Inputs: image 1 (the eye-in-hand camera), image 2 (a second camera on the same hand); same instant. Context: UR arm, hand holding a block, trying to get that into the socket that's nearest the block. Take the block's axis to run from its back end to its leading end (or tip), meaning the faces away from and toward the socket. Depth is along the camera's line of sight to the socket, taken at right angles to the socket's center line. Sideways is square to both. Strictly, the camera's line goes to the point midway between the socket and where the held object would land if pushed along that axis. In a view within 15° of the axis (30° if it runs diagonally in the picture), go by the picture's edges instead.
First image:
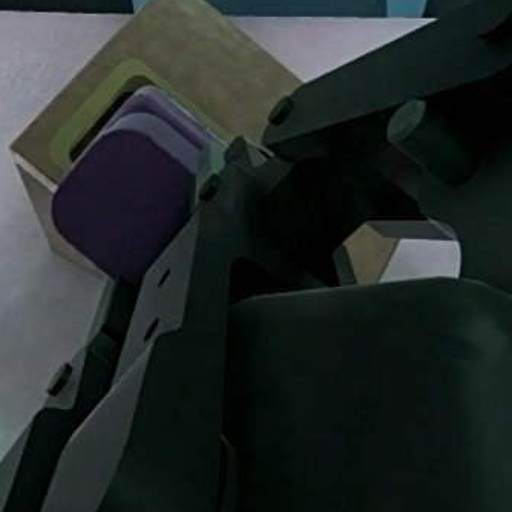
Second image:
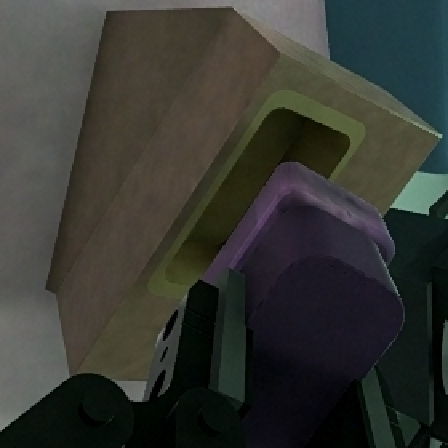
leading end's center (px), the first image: (198, 194)
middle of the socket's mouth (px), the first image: (180, 175)
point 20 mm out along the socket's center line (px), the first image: (195, 168)
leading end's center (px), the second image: (271, 273)
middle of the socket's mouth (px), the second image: (259, 208)
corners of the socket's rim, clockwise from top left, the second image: (274, 102), (356, 138), (246, 295), (158, 280)
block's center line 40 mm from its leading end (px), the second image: (284, 386)
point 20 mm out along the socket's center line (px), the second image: (288, 252)
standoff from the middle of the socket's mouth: 25 mm
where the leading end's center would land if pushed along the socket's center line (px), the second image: (236, 215)
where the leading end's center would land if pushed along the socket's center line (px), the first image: (179, 200)
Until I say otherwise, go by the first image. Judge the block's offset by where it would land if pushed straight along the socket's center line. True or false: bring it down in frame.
False
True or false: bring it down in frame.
False
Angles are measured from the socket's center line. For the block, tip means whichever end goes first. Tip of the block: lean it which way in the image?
Left
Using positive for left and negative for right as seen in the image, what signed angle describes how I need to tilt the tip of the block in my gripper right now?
15°
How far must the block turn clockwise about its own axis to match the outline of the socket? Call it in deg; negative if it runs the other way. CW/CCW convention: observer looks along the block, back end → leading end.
0
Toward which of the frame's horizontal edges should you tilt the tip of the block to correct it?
Toward the bottom edge
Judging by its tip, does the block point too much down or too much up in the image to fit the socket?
up
